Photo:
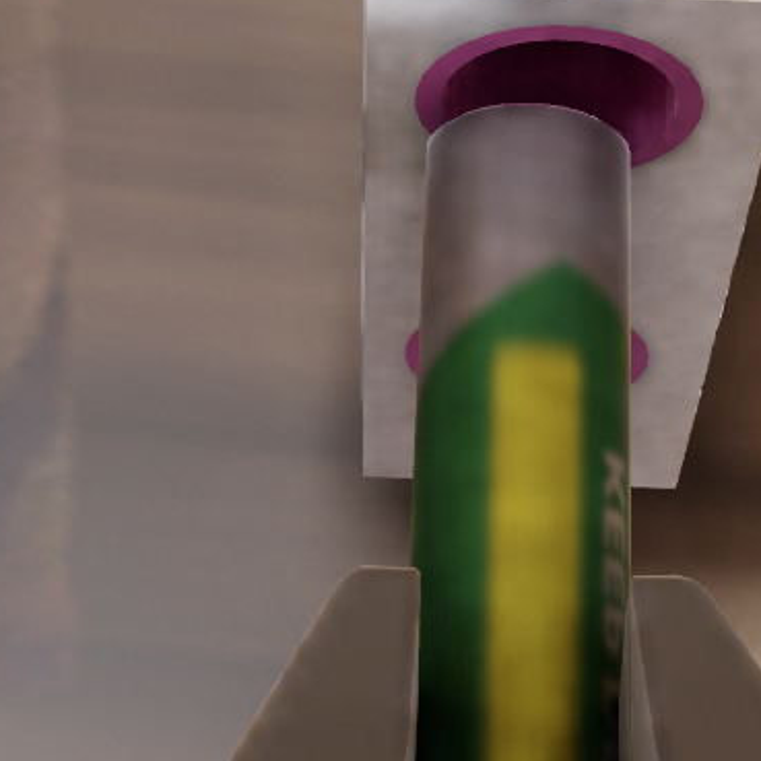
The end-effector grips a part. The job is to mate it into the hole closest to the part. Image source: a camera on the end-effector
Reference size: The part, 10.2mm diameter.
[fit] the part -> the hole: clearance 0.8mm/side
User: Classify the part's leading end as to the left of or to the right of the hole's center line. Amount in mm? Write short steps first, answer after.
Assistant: Leading end at x=528, y=141, hole at x=558, y=105
Gap along the axis ≈ 0.8 mm
Pushed straight in, it lands at x=528, y=128
Its miss has a component of 30.3 px left
Scale that way ≈ 19.81 px/mm
Offset = 30.3 / 19.81 = 1.5 mm
So: left, 1.5 mm
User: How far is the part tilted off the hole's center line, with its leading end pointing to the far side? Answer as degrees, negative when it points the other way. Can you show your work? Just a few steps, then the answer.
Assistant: Leading end at x=528, y=141
20 mm back along its center line: x=520, y=528
If it were straight, that would be at x=522, y=514
The difference has a component of 15.3 px to the far side
At about 8.46 px/mm, that's 15.3 / 8.46 = 1.8 mm
Its tail end leans asin(1.8 / 20) = 5° that way, so its leading end points to the near side
So: -5
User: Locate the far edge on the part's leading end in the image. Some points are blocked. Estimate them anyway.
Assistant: x=528, y=184
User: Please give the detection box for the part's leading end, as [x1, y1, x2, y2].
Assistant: [427, 95, 629, 184]
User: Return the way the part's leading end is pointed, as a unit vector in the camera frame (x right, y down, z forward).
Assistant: [0.02, -0.87, 0.50]
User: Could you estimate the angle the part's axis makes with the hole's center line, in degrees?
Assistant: 5°
